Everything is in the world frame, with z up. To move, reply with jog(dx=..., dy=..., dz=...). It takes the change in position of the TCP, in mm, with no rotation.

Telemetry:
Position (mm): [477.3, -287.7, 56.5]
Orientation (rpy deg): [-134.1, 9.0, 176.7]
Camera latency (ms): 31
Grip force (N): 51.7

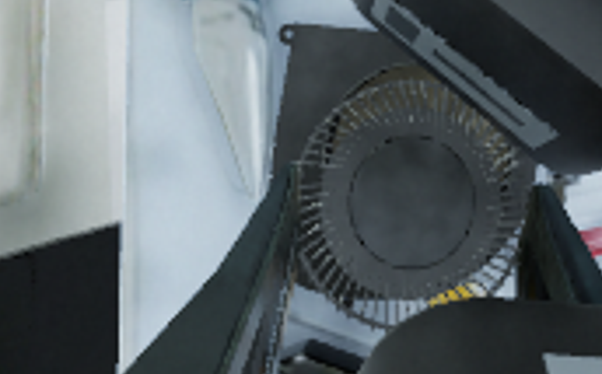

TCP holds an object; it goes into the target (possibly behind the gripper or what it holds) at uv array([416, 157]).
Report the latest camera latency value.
31 ms
